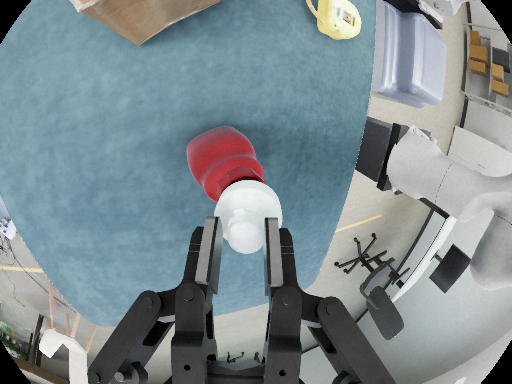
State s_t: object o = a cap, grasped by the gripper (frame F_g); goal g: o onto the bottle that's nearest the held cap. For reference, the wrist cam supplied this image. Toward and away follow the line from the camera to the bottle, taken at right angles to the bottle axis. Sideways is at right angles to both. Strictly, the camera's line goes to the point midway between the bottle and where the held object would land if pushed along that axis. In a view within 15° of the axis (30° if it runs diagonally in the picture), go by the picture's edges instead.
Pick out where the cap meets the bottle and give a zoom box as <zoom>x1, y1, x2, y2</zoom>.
<zoom>190, 130, 310, 250</zoom>
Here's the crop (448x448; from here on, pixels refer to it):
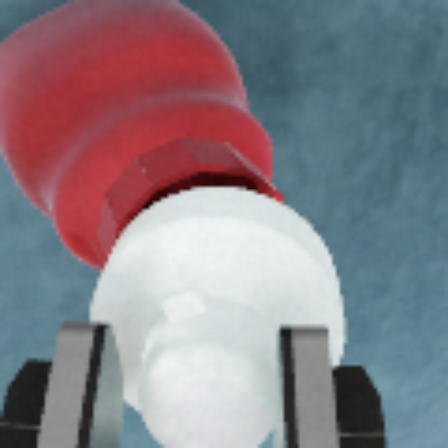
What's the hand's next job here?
Swing the cap's rear end 16° right and 17° farther from the camera, pivoting on its leading end. Shift the cap 1.6 mm right and 2.0 mm closer to the camera. Then push it straight on.
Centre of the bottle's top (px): [204, 252]
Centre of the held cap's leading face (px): [220, 296]
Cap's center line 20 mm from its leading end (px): [214, 355]
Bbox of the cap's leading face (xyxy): [105, 186, 337, 392]
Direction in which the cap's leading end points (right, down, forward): [0.02, -0.38, 0.92]
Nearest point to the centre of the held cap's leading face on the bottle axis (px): [223, 284]
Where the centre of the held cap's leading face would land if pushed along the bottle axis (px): [201, 263]
